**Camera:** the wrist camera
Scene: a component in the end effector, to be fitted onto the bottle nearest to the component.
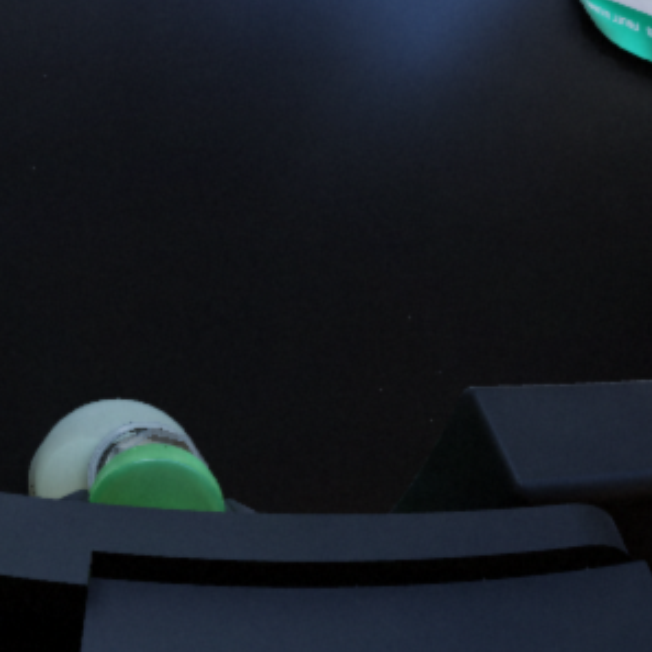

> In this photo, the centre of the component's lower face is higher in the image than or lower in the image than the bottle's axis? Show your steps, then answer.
Leading end at (154, 506), bottle at (160, 475)
Gap along the axis ≈ 8.5 mm
Pushed straight on, it lands at (148, 506)
Its miss has a component of 30.3 px down in the image
Scale that way ≈ 4.73 px/mm
Offset = 30.3 / 4.73 = 6.4 mm
=> lower
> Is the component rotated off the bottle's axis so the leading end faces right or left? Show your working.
Leading end at (154, 506)
10 mm back along its center line: (155, 517)
If it were straight, that would be at (164, 507)
The difference has a component of 8.3 px left
At about 5.44 px/mm, that's 8.3 / 5.44 = 1.5 mm
Its tail end leans asin(1.5 / 10) = 9° that way, so its leading end points right
=> right
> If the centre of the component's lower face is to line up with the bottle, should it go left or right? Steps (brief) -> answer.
Leading end at (154, 506), bottle at (160, 475)
Gap along the axis ≈ 8.5 mm
Pushed straight on, it lands at (148, 506)
Its miss has a component of 12.7 px left
Scale that way ≈ 4.85 px/mm
Offset = 12.7 / 4.85 = 2.6 mm
=> right
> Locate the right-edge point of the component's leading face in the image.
(221, 507)
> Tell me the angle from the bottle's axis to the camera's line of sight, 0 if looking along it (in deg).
10°
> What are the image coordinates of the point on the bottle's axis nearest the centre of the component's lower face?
(168, 474)
